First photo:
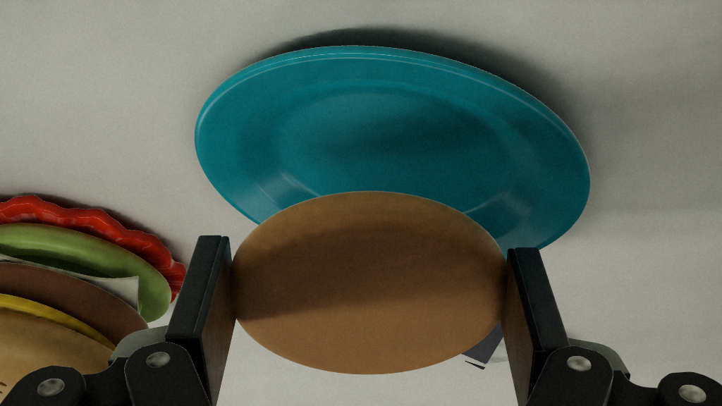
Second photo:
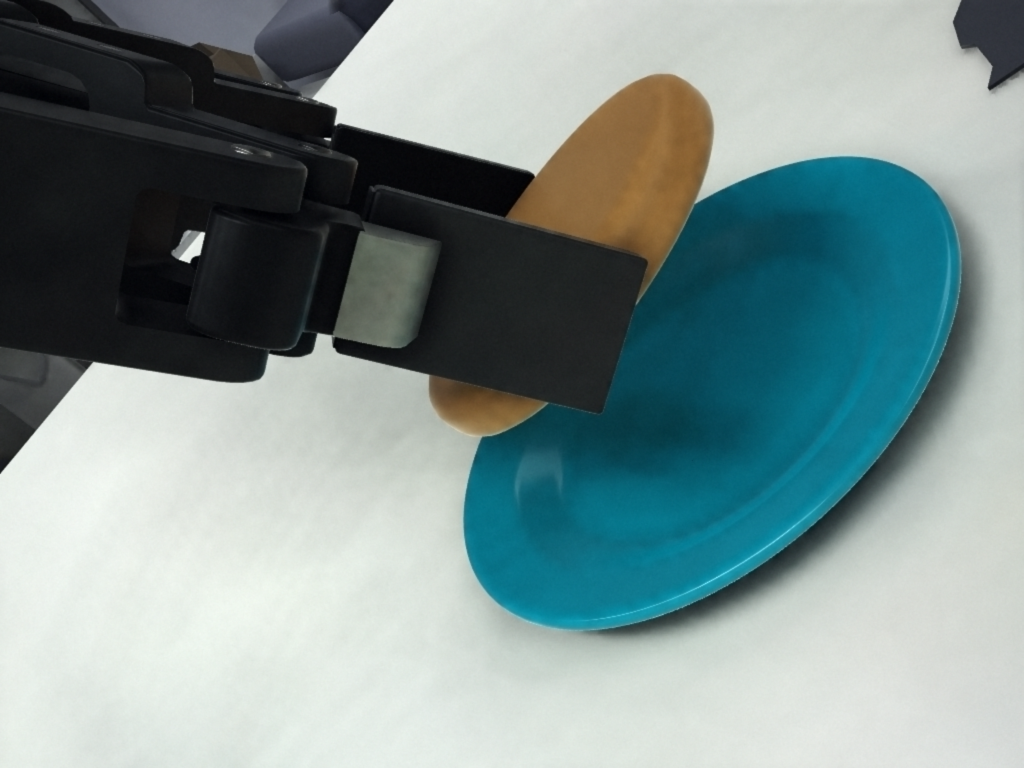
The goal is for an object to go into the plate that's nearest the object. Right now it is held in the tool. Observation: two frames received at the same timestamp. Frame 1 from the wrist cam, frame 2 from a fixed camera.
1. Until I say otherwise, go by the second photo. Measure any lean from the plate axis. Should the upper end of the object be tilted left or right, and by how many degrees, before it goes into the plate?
Right, 11 degrees
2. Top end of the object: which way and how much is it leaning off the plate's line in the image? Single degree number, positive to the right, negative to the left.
-11°
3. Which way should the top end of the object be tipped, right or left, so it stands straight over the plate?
It should be tipped right.
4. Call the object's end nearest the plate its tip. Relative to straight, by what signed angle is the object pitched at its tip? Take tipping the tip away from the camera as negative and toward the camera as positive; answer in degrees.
+9°
